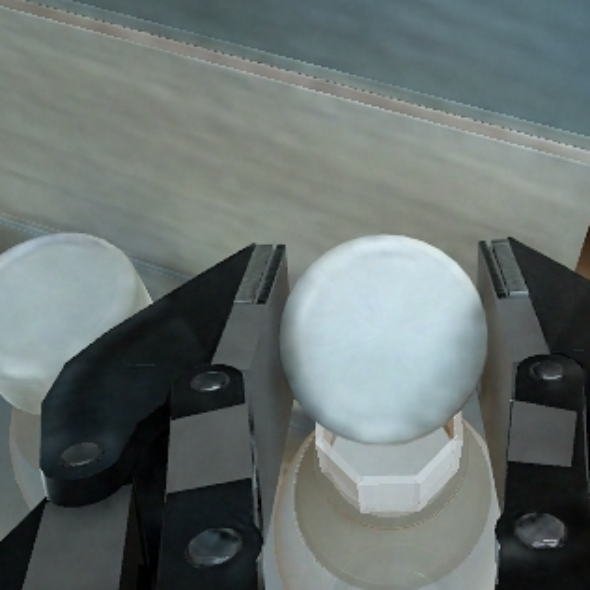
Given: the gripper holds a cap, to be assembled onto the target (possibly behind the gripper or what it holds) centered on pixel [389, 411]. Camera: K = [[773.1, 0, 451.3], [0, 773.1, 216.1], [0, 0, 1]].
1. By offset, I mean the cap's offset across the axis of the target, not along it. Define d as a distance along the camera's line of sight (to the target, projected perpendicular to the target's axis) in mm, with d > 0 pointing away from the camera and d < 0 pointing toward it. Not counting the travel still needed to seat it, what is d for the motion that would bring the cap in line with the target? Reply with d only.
-7.2
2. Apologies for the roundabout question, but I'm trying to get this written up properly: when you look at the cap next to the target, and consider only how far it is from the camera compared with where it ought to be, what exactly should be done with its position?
Move it closer to the camera
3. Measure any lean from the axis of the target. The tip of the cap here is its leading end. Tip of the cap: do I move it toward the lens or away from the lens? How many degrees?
Toward the lens, 22°
